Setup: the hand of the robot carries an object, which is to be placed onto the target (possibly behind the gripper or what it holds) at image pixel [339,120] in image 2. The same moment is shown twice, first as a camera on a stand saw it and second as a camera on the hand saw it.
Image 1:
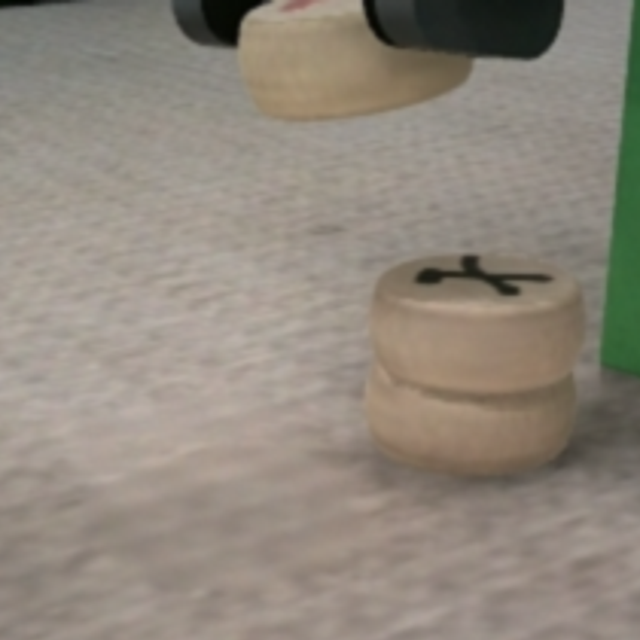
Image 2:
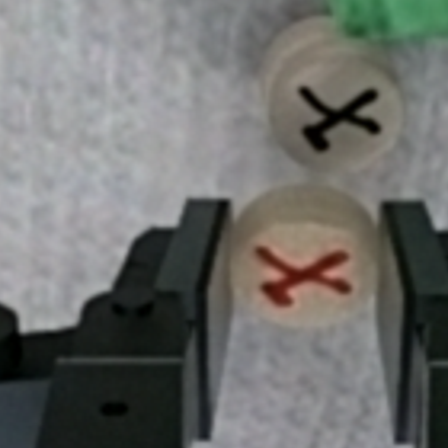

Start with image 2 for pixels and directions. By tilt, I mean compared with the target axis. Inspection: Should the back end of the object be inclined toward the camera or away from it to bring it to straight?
The back end should be inclined 7° toward the camera.

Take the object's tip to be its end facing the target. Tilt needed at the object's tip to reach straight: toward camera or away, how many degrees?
Away, 7°

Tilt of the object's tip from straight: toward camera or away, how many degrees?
Toward, 7°

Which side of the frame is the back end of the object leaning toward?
Left

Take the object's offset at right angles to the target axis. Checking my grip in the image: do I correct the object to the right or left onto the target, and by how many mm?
Right, 9.3 mm

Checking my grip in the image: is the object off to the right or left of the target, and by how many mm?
Left, 9.3 mm

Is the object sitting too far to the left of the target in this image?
Yes

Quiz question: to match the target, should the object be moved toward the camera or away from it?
Toward it
